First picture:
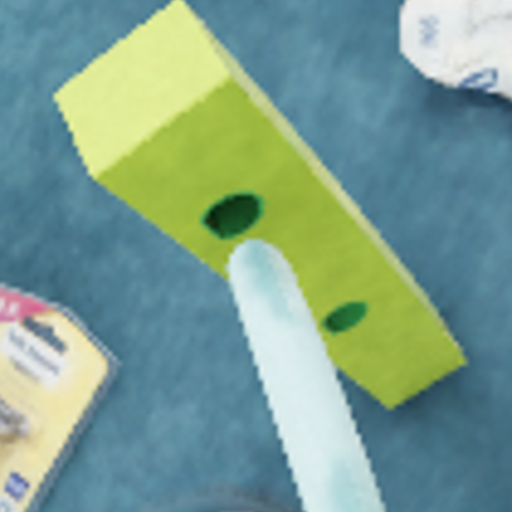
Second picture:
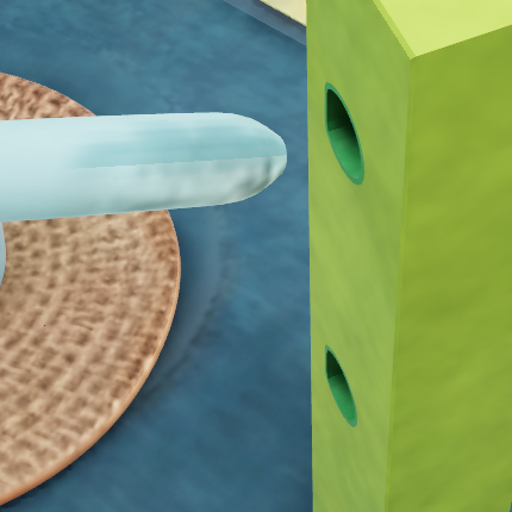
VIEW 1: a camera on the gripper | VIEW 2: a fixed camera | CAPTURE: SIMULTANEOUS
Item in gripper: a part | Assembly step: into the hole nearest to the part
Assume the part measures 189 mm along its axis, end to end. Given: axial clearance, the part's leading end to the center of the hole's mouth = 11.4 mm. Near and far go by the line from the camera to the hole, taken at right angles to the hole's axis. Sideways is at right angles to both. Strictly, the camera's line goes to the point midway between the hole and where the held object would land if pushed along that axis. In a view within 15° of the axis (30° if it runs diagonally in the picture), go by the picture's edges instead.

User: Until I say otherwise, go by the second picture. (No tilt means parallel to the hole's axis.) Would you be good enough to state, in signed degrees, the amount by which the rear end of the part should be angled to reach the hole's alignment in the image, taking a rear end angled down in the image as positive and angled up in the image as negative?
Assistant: +13°

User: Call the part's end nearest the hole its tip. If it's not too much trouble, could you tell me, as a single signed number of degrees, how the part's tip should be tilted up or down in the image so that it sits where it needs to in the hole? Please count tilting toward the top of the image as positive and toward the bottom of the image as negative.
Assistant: +13°

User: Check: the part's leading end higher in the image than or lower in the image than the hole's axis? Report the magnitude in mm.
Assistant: Higher, 0.1 mm

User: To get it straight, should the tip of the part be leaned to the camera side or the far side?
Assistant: Lean it 18° to the camera side.
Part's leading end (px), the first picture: (250, 251)
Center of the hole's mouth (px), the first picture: (232, 216)
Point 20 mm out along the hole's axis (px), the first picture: (265, 277)
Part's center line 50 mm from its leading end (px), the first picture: (300, 388)
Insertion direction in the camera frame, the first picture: [-0.36, -0.83, 0.43]
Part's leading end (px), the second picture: (276, 155)
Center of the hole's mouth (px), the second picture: (341, 133)
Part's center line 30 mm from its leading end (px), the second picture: (106, 165)
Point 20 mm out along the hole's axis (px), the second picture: (227, 172)
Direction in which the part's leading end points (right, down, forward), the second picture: [0.85, -0.08, 0.52]
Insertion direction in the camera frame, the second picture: [0.92, -0.33, 0.23]
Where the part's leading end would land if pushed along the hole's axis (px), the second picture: (340, 133)
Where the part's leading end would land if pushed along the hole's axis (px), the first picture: (231, 217)

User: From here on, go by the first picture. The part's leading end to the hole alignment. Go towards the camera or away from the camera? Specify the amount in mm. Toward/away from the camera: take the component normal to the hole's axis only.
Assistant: Towards, 0.3 mm
